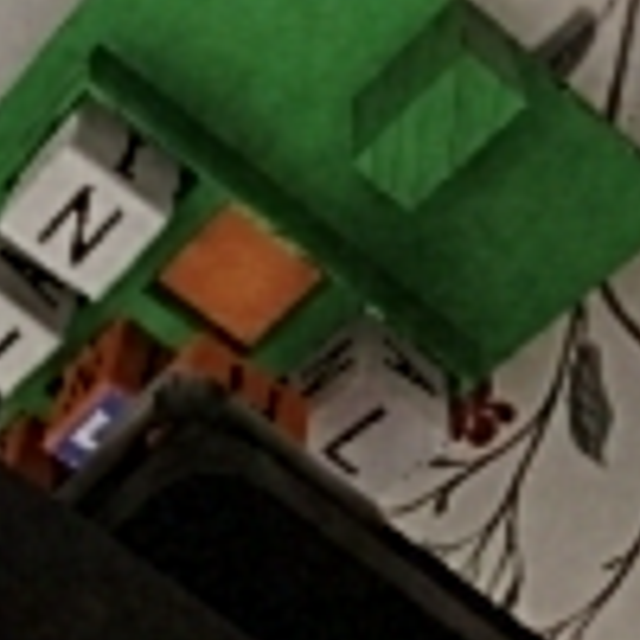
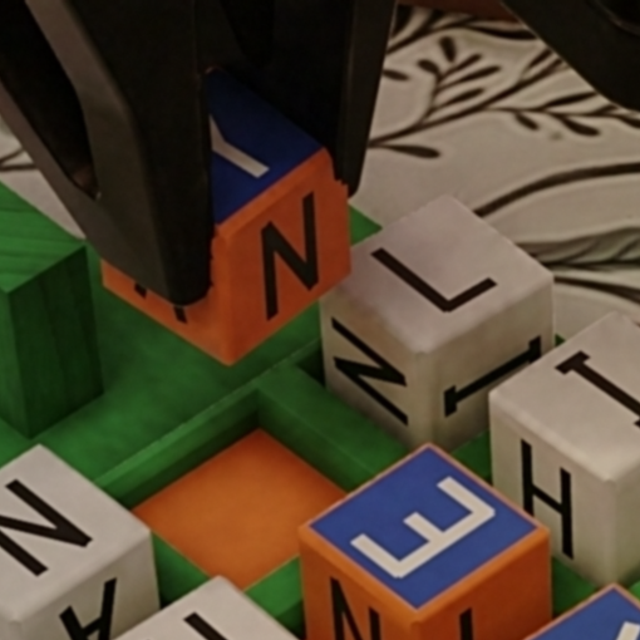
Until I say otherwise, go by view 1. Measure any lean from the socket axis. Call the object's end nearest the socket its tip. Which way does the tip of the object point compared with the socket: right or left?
Right

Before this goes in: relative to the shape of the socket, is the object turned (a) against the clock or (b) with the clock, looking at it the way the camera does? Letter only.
a

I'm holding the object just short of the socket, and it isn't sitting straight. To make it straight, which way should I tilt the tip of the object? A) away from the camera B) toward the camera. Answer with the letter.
A
